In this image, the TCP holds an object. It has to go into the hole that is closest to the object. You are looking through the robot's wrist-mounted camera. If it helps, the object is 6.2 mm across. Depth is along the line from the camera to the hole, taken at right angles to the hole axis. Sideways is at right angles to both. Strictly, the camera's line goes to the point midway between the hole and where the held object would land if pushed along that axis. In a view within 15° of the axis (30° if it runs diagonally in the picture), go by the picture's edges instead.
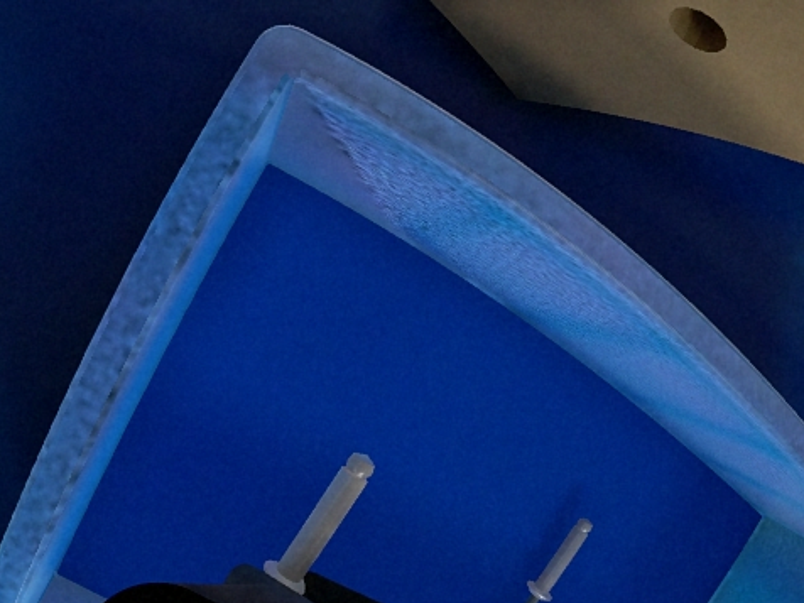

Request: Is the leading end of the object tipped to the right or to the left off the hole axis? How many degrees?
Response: right, 1.0°

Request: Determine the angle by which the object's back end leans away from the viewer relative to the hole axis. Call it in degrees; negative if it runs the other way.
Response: 0.5

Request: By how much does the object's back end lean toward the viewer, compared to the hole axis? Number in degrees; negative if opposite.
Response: -0.5

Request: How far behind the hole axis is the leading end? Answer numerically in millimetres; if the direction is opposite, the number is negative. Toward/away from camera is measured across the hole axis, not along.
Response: 3.3

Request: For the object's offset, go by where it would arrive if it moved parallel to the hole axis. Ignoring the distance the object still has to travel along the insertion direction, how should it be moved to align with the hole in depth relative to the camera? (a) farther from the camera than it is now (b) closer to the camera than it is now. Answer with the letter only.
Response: b

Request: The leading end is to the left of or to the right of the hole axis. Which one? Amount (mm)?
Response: left, 9.2 mm

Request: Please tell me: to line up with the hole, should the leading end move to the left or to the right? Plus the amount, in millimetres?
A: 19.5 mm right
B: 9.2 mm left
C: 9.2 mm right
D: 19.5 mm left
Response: C

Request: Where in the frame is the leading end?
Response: (367, 455)

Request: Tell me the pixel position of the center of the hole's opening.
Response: (697, 30)

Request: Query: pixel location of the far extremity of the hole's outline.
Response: (688, 44)

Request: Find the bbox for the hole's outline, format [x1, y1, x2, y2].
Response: [668, 7, 727, 52]

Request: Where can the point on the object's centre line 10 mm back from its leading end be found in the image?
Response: (320, 527)

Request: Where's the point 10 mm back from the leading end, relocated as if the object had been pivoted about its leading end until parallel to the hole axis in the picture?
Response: (321, 528)

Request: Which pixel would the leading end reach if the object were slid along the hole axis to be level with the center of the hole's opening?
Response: (624, 5)
